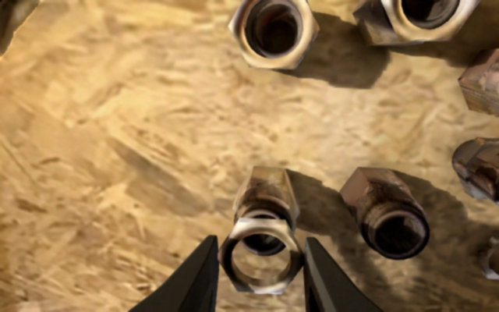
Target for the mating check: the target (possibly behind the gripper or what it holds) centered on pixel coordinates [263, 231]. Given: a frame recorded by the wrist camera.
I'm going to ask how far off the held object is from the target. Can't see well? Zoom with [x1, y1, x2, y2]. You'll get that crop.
[170, 152, 330, 312]
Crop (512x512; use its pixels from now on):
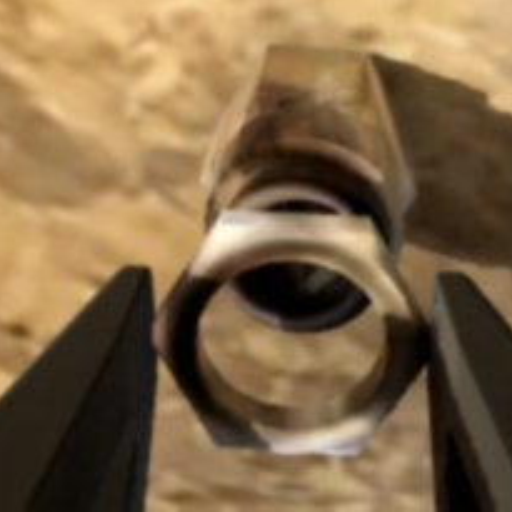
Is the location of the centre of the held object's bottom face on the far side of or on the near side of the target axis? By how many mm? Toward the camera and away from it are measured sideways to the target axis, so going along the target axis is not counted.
near side, 2 mm
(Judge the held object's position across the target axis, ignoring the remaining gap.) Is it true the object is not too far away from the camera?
Yes
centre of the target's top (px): (301, 255)
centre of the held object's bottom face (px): (292, 325)
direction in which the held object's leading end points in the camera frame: [0.05, -0.26, 0.97]
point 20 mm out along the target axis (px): (292, 349)
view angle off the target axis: 28 degrees
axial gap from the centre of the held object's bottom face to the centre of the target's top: 19 mm
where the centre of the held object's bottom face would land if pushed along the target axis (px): (300, 241)
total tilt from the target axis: 2 degrees
